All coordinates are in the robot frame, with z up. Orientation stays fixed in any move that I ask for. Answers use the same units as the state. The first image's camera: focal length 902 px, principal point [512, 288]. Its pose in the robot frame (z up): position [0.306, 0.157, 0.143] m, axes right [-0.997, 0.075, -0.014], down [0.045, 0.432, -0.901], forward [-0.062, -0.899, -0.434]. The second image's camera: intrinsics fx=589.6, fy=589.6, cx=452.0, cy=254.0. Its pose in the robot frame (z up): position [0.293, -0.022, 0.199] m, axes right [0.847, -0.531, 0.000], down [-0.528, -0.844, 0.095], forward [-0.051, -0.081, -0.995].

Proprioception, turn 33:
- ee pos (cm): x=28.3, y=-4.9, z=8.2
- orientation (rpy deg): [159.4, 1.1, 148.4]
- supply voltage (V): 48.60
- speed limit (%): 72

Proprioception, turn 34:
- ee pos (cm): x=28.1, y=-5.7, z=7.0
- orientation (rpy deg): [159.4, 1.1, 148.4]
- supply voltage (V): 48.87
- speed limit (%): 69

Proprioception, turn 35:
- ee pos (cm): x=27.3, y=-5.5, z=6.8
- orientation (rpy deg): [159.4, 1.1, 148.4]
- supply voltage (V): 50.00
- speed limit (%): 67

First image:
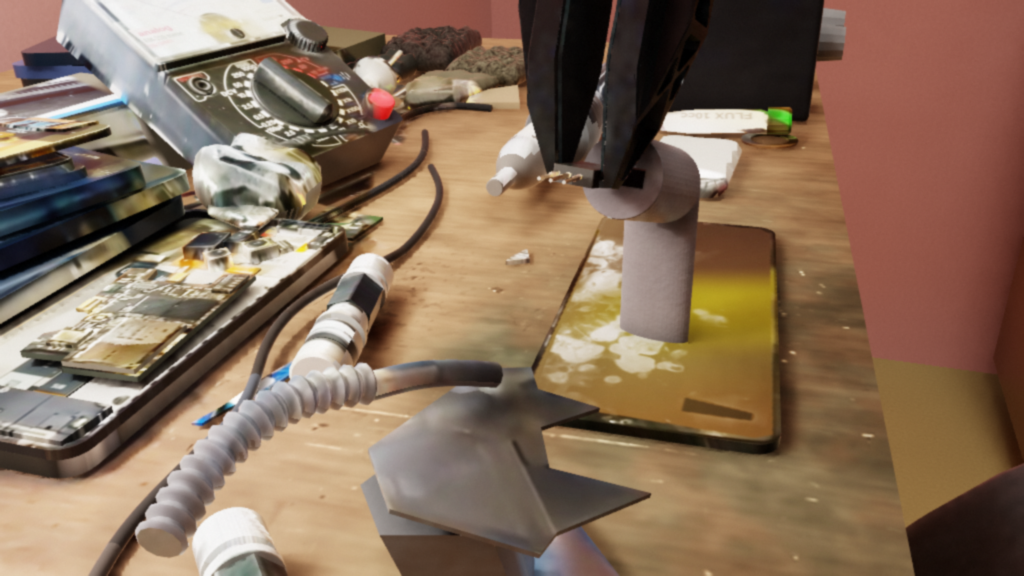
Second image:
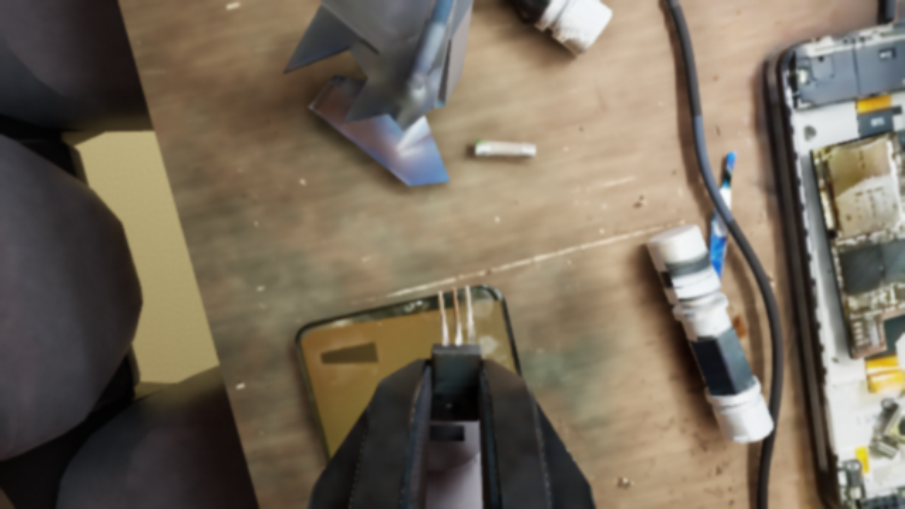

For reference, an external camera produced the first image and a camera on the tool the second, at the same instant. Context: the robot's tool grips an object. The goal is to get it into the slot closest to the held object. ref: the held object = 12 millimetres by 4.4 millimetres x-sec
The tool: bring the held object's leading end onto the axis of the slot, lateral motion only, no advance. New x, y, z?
x=27.0, y=-5.3, z=6.8
